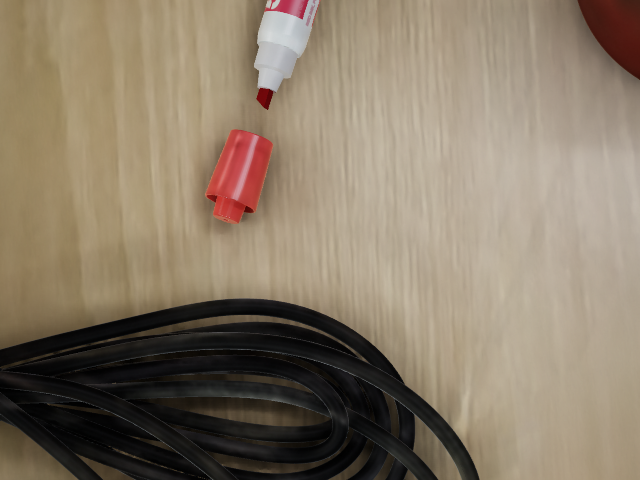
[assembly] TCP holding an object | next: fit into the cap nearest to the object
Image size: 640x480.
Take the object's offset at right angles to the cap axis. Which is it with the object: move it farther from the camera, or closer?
Move it farther from the camera, 8 mm.
